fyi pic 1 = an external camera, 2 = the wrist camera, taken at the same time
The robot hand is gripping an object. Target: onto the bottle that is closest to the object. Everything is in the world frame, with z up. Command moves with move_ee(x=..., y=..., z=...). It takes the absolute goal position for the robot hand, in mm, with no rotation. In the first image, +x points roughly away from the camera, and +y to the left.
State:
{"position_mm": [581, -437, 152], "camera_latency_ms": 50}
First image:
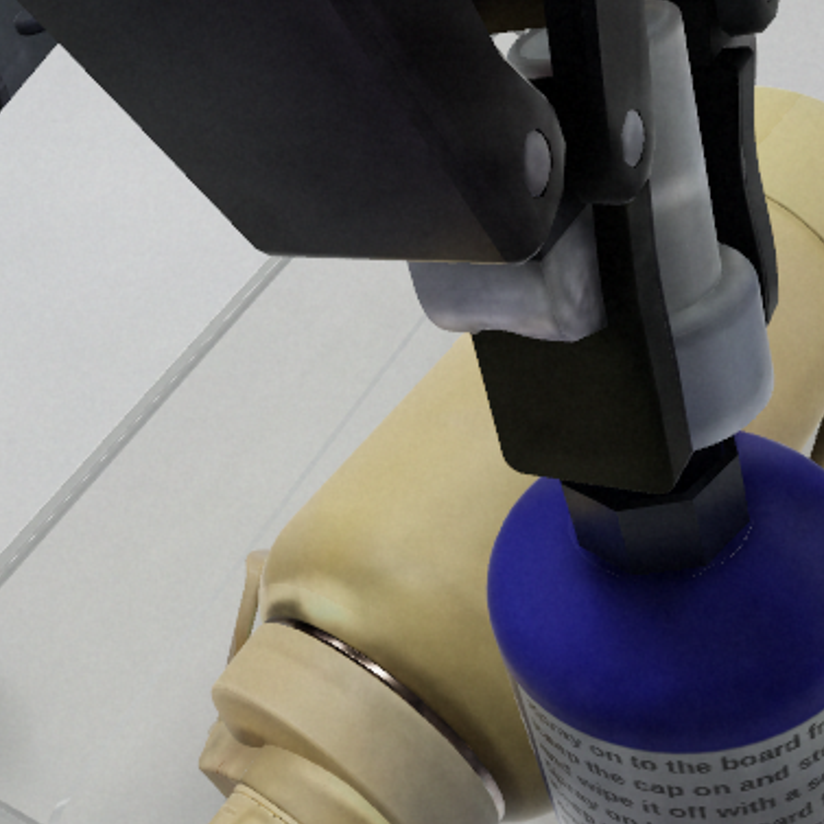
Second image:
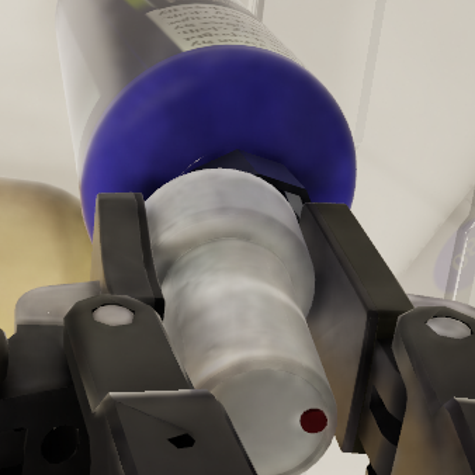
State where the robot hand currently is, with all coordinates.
[581, -437, 152]
